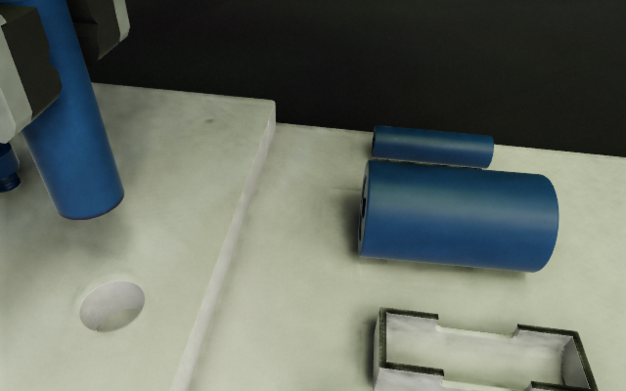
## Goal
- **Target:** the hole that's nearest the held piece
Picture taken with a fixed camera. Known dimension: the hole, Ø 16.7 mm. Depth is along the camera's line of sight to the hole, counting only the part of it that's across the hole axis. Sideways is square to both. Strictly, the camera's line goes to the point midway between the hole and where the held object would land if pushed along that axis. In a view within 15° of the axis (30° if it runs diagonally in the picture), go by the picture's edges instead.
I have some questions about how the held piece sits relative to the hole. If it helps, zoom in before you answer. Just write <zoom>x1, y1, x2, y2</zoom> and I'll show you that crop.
<zoom>0, 51, 340, 391</zoom>
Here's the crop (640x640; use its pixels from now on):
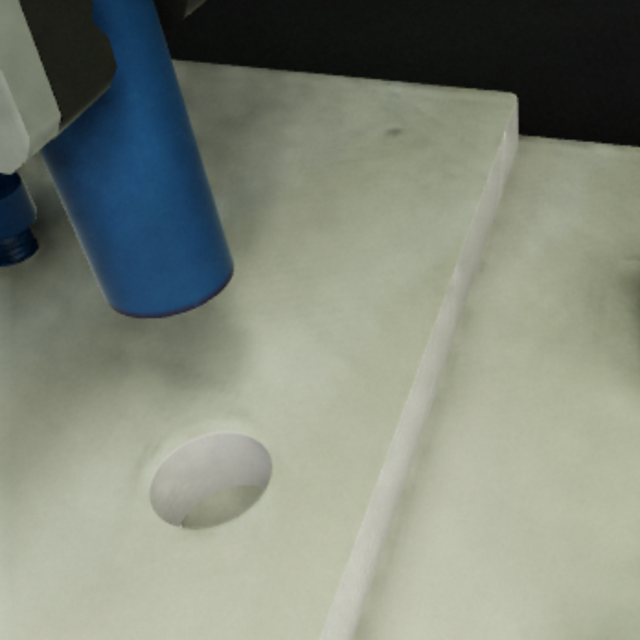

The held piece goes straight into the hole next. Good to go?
Not yet. Move the held piece 4.0 mm left and 5.5 mm to the near side. Then guide it straight in.
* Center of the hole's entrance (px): (211, 477)
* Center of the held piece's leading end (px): (171, 280)
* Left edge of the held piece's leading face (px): (105, 300)
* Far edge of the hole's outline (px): (197, 437)
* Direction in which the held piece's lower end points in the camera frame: [-0.02, 0.77, 0.64]
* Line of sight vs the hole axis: 40.3 degrees
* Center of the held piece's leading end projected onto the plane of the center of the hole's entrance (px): (229, 440)
